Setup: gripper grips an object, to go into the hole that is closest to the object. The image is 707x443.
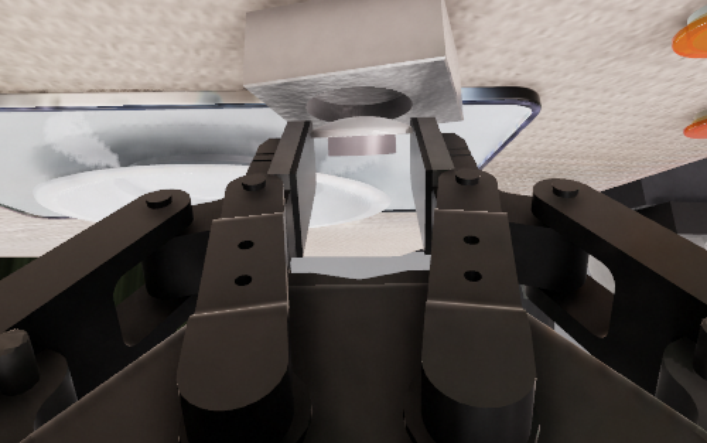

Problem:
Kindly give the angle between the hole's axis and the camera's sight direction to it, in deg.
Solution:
69°

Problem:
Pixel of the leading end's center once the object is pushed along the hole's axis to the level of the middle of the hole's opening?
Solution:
[360, 106]

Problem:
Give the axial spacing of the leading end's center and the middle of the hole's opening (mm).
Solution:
3 mm

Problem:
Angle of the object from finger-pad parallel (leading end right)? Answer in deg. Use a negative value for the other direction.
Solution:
-1

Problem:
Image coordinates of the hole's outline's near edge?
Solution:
[358, 86]

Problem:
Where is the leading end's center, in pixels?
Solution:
[360, 116]

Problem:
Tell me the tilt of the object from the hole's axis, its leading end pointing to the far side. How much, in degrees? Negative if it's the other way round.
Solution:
-17

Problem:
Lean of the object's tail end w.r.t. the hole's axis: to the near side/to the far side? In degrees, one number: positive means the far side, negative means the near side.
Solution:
17

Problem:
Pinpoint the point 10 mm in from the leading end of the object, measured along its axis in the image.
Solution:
[362, 151]

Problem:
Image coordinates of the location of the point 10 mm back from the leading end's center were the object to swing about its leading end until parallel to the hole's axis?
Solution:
[361, 150]

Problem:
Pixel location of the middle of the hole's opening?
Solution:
[359, 107]

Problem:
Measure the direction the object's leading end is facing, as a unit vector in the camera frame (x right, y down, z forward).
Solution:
[-0.05, -1.00, 0.04]

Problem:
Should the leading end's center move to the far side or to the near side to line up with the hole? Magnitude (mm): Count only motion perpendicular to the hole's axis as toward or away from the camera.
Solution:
far side, 1 mm

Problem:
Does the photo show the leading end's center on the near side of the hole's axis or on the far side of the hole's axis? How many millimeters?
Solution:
near side, 1 mm

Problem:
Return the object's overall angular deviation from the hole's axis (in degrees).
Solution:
17°
